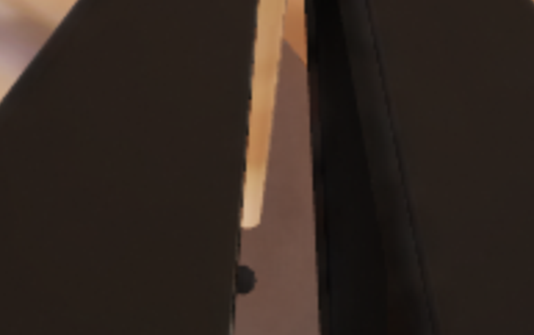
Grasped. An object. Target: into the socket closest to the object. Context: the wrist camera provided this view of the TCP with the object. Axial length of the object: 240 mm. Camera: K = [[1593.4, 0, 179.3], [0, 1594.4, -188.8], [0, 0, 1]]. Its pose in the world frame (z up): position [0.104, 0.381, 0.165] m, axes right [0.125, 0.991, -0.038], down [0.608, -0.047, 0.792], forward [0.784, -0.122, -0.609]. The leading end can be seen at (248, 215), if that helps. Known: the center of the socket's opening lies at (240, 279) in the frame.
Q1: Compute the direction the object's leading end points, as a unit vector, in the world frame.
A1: [0.99, -0.12, -0.06]
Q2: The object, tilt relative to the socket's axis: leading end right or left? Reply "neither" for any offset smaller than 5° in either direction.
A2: neither
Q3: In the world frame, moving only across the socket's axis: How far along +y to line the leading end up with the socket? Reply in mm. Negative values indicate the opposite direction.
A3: -0.1
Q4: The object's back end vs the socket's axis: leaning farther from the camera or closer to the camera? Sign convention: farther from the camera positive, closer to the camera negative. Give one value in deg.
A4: -3.3
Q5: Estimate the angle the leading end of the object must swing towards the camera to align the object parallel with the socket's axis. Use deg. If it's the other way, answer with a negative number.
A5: 3.3
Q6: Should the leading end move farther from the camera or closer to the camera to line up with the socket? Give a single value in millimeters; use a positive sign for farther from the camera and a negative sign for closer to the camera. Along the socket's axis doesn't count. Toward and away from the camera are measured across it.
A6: -0.4
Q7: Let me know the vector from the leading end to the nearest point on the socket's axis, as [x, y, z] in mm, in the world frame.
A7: [0.0, -0.1, 0.4]
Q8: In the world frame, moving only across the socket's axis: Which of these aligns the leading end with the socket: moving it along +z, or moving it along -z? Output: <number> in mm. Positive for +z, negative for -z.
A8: 0.4
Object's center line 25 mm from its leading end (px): (254, 151)
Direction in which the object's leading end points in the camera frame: [0.01, 0.56, 0.83]
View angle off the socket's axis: 21.4°
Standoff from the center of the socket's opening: 25.0 mm
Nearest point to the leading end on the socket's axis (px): (248, 217)
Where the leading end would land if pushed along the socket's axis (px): (241, 277)
